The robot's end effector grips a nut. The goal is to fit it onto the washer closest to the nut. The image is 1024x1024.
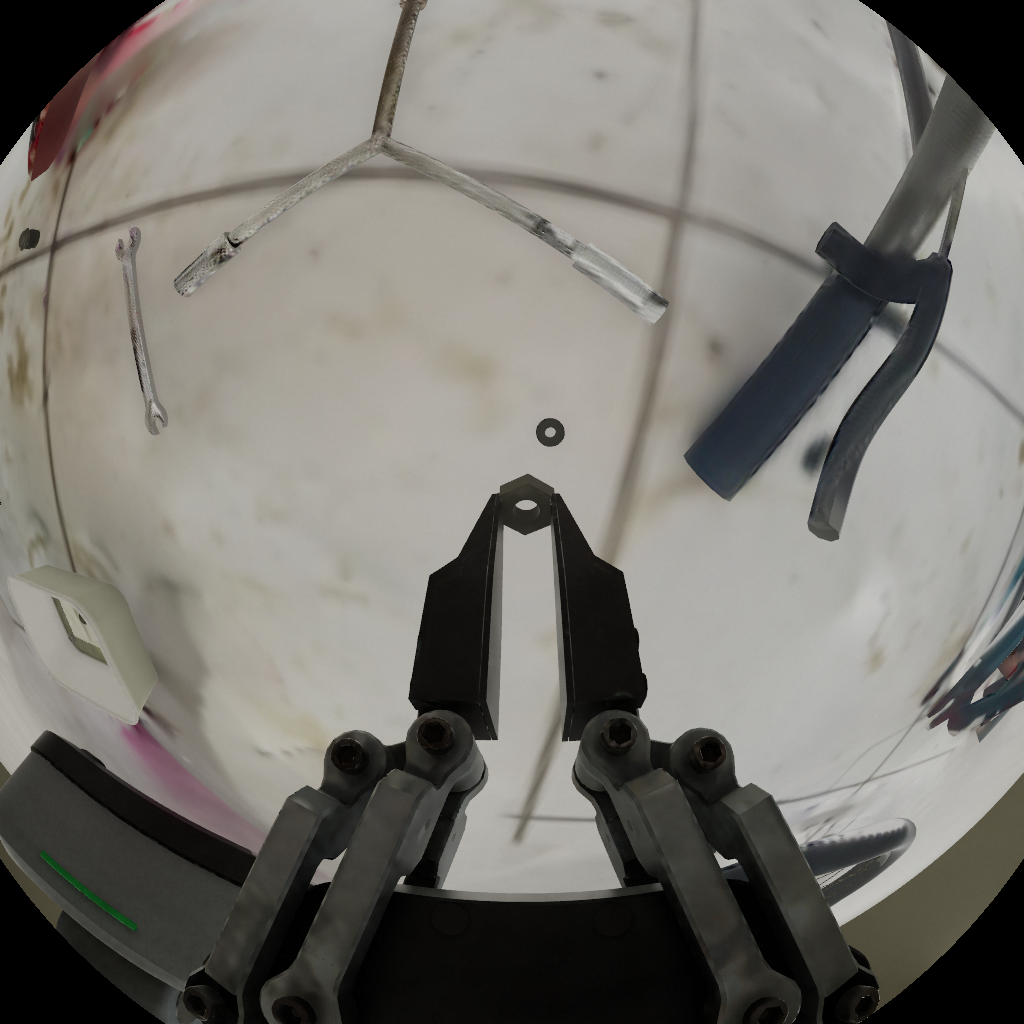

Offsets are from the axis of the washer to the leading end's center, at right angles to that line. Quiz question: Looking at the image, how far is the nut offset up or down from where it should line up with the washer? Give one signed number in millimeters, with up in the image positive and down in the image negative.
-3.5 mm
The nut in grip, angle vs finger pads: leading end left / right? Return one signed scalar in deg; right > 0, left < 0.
0
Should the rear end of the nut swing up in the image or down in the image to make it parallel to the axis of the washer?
Up
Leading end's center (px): [526, 498]
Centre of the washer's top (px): [550, 432]
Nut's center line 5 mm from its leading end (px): [526, 509]
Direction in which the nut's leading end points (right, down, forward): [0.02, -0.57, 0.82]
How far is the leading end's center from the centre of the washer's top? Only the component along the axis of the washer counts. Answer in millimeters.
Unclear when looking along the axis: roughly 68 to 88 mm. A look from the side would help.
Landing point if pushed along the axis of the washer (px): [524, 440]
